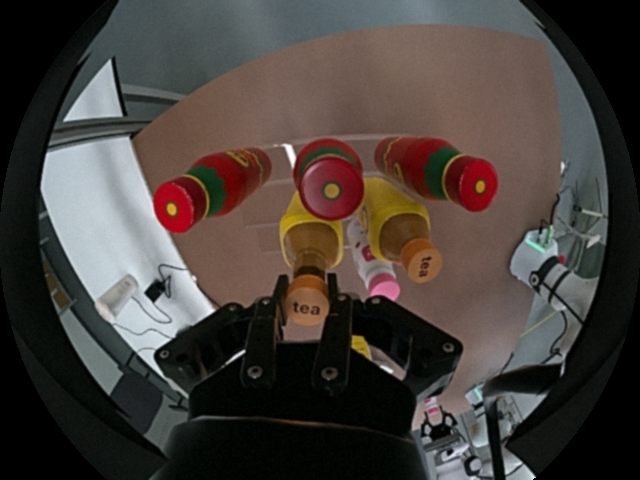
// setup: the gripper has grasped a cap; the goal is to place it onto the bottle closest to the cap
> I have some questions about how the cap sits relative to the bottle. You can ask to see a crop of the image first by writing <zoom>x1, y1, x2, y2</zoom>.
<zoom>260, 250, 360, 350</zoom>
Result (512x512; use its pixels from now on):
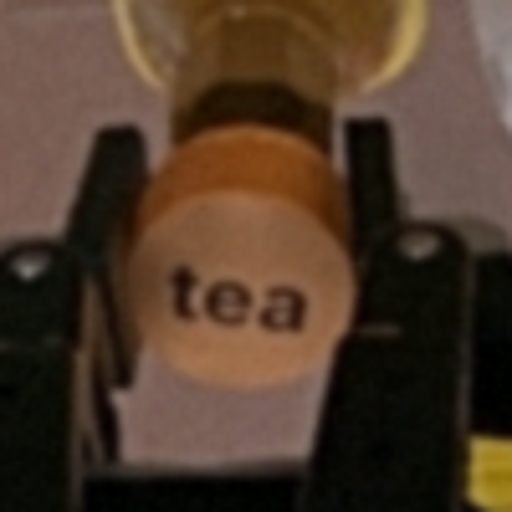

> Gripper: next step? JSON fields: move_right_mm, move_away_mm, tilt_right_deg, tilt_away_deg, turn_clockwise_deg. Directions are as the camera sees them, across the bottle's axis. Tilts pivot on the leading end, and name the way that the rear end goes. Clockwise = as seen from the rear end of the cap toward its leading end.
{"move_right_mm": -0.3, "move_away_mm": -8.6, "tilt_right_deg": 1, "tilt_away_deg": 10, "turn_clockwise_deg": 0}
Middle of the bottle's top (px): [252, 141]
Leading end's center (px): [249, 218]
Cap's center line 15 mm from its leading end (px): [242, 273]
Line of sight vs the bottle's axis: 35.5°
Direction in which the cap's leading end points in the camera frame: [0.01, -0.28, 0.96]
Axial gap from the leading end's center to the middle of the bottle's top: 7.3 mm
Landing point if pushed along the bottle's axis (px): [251, 188]
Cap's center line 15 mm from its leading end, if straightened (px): [244, 288]
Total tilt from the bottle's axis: 9.7°
